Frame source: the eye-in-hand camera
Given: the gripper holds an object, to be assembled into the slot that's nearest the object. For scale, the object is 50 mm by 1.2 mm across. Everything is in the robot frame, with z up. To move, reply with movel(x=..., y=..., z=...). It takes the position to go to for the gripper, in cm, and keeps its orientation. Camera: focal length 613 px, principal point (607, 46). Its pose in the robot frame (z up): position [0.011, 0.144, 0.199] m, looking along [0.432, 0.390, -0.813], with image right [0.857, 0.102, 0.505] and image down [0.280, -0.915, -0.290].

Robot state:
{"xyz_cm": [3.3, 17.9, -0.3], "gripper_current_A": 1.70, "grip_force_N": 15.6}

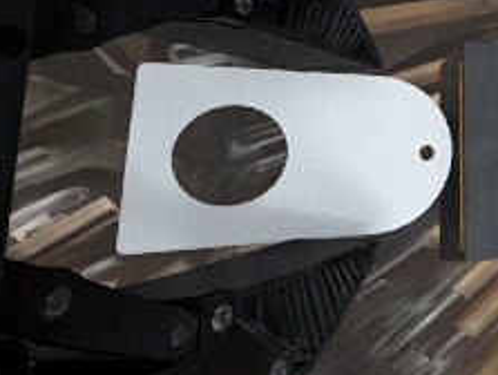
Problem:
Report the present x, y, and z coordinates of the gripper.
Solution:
[3.3, 17.9, -0.3]
